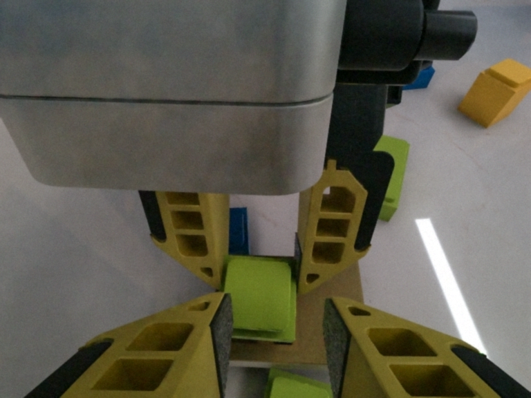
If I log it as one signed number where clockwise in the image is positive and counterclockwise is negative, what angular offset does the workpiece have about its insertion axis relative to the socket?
1.9°

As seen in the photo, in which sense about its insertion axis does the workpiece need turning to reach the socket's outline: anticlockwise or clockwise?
anticlockwise

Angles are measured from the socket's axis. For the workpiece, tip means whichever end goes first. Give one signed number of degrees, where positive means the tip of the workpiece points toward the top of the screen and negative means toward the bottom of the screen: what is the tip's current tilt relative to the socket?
5.2

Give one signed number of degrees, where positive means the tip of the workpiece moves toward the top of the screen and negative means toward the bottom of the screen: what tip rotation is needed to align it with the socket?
-5.2

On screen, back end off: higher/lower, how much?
Lower, 5.2°
